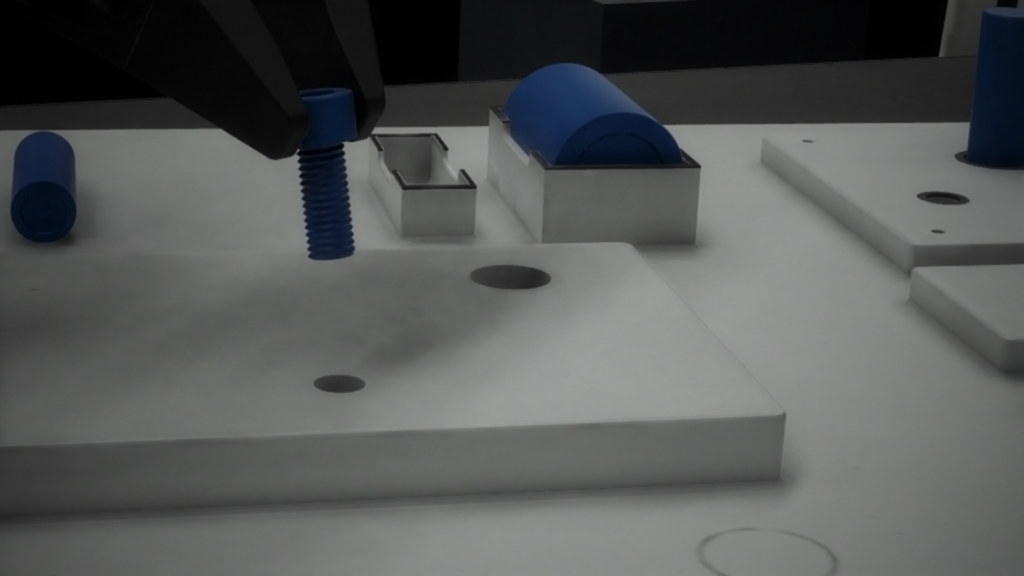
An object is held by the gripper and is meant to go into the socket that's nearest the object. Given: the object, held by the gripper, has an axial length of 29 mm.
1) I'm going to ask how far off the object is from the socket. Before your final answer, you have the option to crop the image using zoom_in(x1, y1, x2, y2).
zoom_in(50, 0, 510, 460)
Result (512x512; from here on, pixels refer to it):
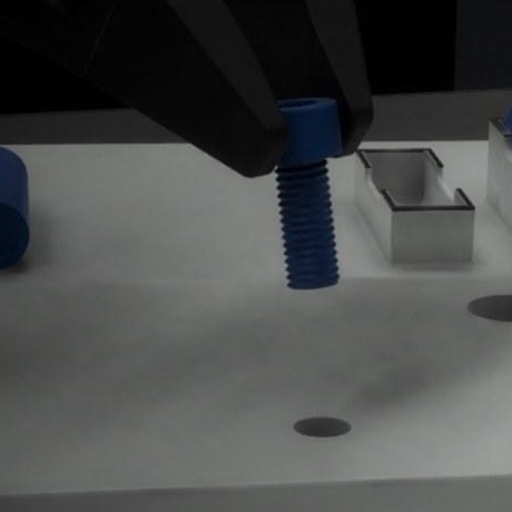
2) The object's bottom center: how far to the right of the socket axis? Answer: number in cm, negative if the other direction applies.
-0.18
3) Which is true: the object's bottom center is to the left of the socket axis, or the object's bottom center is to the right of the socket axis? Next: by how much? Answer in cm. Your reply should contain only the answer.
0.18 cm left
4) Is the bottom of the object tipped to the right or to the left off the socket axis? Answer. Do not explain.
right
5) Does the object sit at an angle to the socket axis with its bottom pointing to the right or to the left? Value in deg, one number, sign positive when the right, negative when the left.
7
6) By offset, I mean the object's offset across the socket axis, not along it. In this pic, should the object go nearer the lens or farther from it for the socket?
Nearer
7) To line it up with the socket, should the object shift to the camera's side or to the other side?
the camera's side
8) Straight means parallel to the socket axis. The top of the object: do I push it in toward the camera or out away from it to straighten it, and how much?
In toward the camera, 5 degrees
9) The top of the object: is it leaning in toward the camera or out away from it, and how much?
Out away from the camera, 5 degrees
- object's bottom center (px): (313, 284)
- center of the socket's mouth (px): (322, 426)
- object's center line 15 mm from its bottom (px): (303, 190)
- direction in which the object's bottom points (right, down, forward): [0.08, 0.97, 0.24]
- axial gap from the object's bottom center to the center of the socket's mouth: 2.22 cm
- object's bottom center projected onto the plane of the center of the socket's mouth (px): (311, 417)
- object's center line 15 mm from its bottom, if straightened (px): (315, 191)
